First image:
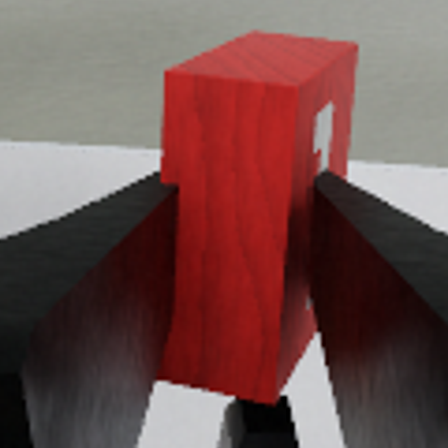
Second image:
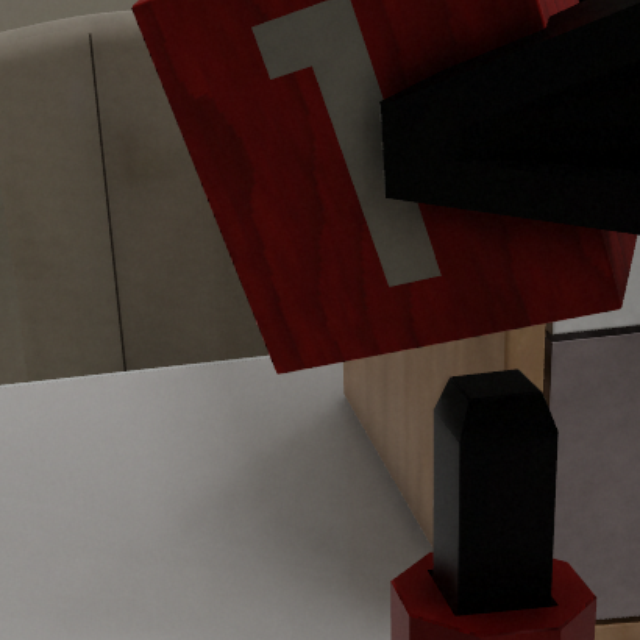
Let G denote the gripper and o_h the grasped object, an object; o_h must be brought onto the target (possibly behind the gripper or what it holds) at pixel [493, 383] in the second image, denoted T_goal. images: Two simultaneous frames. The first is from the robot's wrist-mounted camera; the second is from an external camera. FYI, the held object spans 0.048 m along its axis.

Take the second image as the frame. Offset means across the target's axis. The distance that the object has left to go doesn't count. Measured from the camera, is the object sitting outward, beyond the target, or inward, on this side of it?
Inward
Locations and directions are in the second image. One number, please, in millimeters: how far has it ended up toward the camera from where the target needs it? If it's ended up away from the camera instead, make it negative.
+5 mm
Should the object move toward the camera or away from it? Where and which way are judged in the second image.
away
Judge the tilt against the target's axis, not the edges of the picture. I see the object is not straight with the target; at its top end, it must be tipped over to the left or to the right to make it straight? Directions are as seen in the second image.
It must be tipped to the right.
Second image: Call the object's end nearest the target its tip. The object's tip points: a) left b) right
b
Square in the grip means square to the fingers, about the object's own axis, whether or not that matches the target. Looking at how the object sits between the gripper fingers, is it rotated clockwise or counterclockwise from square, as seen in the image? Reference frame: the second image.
Clockwise
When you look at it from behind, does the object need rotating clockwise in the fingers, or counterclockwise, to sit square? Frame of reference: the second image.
counterclockwise
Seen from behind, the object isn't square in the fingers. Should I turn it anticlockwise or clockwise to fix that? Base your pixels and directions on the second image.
anticlockwise
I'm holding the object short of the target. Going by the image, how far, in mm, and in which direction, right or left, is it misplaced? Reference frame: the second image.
5 mm, left
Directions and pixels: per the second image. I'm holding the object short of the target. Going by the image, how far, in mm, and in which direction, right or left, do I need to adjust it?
5 mm, right
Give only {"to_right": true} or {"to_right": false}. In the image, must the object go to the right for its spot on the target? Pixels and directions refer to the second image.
{"to_right": true}
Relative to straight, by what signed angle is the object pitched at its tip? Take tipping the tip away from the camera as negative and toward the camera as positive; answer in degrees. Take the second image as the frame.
-8°
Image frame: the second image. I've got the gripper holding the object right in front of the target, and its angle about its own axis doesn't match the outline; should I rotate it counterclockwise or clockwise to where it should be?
Rotate it 23° counterclockwise.
